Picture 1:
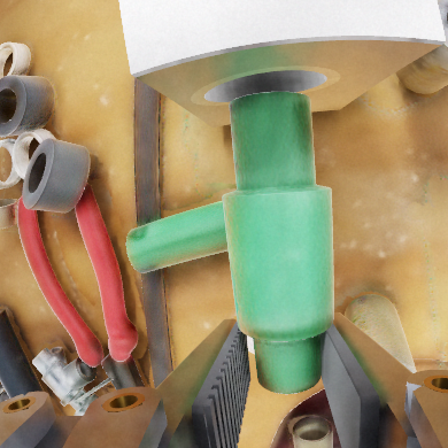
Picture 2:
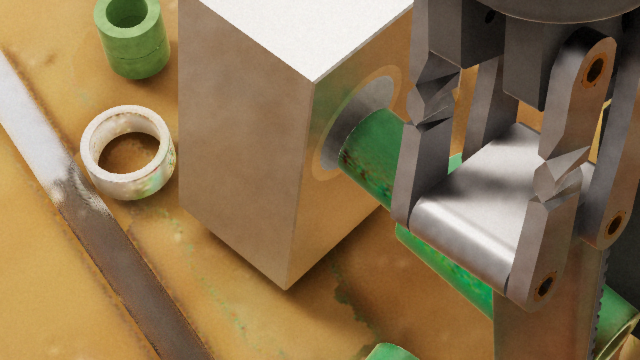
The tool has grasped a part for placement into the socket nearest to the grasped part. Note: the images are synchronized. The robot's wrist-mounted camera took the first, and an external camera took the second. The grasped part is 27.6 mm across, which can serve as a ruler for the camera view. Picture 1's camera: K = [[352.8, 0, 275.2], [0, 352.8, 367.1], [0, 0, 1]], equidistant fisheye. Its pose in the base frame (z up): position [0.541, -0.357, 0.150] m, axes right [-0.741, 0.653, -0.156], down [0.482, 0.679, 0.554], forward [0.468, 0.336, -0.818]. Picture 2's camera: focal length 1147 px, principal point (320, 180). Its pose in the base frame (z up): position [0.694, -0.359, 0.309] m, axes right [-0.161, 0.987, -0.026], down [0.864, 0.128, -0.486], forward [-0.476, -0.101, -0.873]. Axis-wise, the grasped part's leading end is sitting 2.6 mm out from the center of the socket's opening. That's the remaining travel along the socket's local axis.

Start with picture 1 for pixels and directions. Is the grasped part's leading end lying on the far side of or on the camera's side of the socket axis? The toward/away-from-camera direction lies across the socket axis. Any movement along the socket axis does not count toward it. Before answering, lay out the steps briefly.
Picture 1: leading end at (269, 99), socket at (265, 87)
Picture 2: leading end at (364, 138), socket at (357, 123)
Let g be the gap along the axis, d the offset away from picture 1's camera, and s the offset to the right in picture 1
s ≈ 0.4 mm
In picture 1 it looks 3.5 mm out along the axis: 0.97 g + 0.22 d = 3.5
In picture 2 it looks 2.1 mm across the axis (down is positive): 0.56 d - 0.83 s = 2.1
Solving: g = 2.6 mm, d = 4.3 mm
=> far side

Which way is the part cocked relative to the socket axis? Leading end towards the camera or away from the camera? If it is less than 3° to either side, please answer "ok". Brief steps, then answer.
Leading end at (269, 99)
50 mm back along its center line: (283, 283)
If it were straight, that would be at (298, 281)
The difference has a component of 1.2 px towards the camera
At about 1.17 px/mm, that's 1.2 / 1.17 = 1.0 mm
Its tail end leans asin(1.0 / 50) = 1° that way, so its leading end points away from the camera
=> ok

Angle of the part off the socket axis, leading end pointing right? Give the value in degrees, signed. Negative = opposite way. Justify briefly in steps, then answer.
Leading end at (269, 99)
50 mm back along its center line: (283, 283)
If it were straight, that would be at (298, 281)
The difference has a component of 15.8 px left
At about 3.62 px/mm, that's 15.8 / 3.62 = 4.4 mm
Its tail end leans asin(4.4 / 50) = 5° that way, so its leading end points right
=> 5
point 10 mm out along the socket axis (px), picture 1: (272, 125)
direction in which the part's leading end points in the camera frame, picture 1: [-0.07, -0.85, -0.52]
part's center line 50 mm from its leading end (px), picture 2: (512, 262)
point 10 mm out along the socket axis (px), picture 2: (387, 145)
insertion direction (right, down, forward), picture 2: [-0.75, -0.57, 0.34]
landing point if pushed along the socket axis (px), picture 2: (356, 133)
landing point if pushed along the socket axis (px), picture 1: (267, 90)
